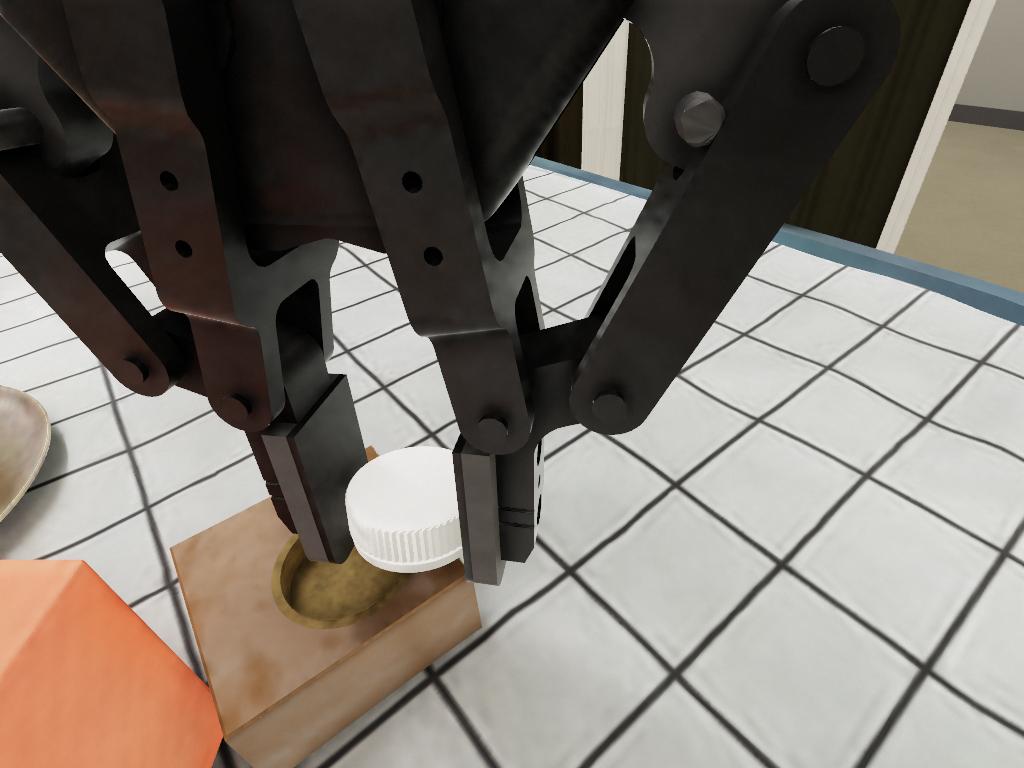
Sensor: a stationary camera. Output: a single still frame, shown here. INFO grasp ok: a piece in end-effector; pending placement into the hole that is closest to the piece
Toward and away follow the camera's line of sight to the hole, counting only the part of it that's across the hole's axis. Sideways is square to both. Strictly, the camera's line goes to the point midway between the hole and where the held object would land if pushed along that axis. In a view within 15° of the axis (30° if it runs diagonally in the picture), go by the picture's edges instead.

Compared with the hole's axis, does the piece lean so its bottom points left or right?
Left

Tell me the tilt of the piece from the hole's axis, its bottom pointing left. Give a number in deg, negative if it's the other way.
+7

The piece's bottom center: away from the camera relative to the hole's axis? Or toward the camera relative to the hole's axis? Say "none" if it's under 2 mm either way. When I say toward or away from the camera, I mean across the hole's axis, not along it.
Toward

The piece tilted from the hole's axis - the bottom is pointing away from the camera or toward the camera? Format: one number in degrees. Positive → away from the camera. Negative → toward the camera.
-9
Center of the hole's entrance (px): (344, 560)
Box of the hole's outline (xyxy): [280, 509, 406, 620]
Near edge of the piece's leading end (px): (441, 567)
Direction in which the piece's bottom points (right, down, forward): [0.02, 0.89, 0.46]
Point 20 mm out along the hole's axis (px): (322, 509)
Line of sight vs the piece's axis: 49°

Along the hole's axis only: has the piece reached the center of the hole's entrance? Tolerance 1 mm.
No
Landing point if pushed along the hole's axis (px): (429, 561)
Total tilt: 12°
